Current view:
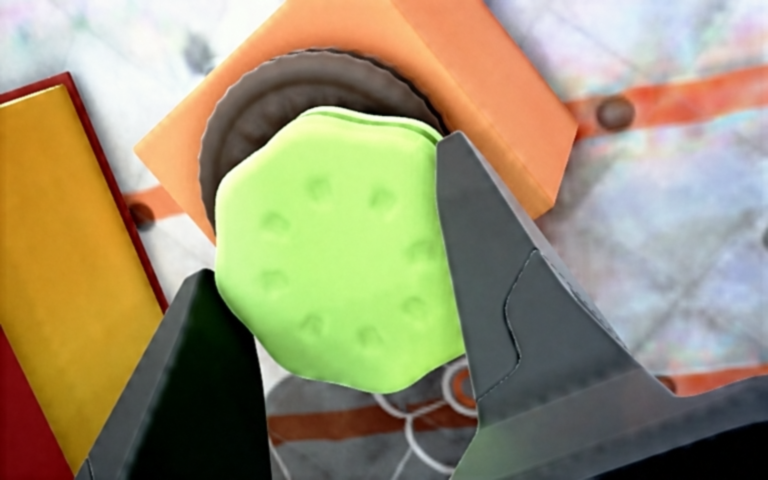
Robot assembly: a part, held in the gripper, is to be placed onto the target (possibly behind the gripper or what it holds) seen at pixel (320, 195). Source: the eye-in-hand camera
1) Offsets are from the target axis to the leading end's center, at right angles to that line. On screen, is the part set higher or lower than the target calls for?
lower
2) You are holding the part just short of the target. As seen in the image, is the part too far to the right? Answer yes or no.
Yes
